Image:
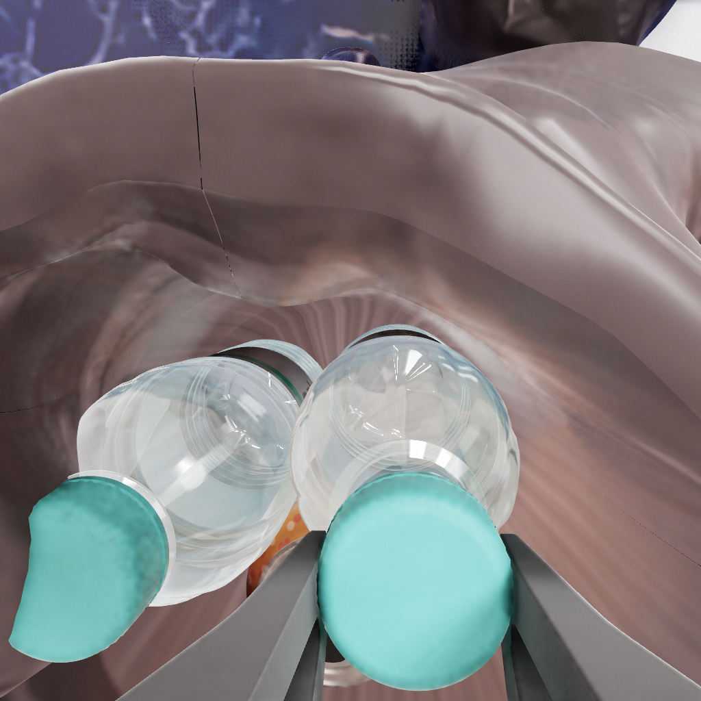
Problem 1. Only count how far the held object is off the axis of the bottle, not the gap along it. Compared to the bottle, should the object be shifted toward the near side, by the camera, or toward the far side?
Toward the near side, 2.0 mm.
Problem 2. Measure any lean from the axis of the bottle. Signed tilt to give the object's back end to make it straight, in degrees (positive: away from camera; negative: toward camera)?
+5°
